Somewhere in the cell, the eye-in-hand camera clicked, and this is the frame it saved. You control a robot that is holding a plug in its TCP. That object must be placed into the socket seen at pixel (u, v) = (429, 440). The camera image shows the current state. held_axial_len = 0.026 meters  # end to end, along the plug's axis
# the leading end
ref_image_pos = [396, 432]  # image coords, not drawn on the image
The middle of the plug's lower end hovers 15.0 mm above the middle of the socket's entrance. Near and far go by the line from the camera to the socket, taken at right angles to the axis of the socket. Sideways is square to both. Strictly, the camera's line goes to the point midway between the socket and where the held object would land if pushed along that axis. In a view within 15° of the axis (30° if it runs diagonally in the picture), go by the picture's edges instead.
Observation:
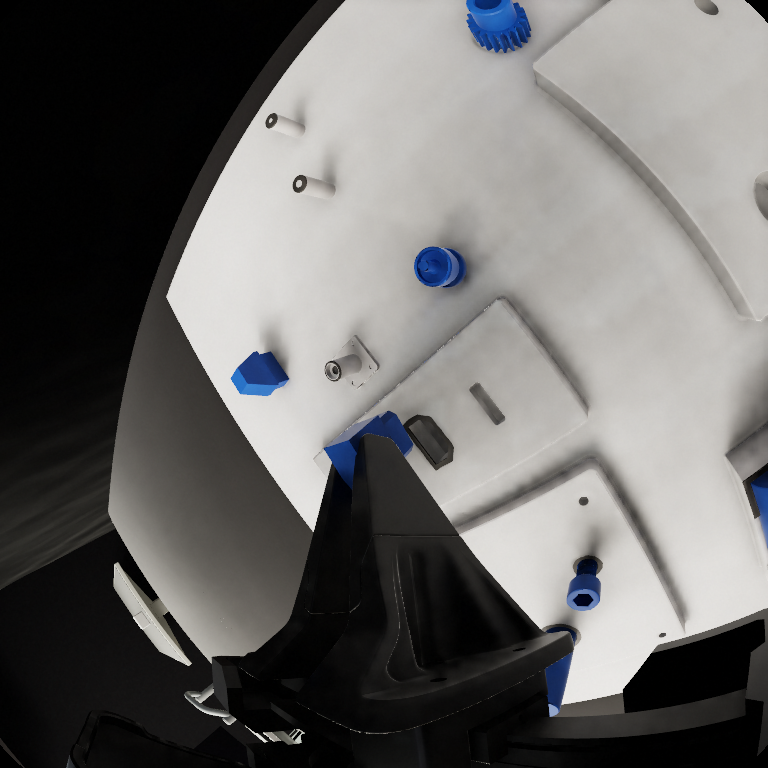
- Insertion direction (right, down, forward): [0.50, -0.25, 0.83]

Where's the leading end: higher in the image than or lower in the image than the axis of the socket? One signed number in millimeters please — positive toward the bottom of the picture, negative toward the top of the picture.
-10.4
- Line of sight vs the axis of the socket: 33 degrees
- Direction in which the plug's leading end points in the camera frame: [0.52, -0.39, 0.76]

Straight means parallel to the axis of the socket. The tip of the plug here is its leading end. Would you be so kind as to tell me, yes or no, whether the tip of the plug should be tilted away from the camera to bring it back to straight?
Yes
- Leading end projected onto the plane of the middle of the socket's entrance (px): [414, 418]
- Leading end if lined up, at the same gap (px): [413, 456]
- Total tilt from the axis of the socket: 9 degrees
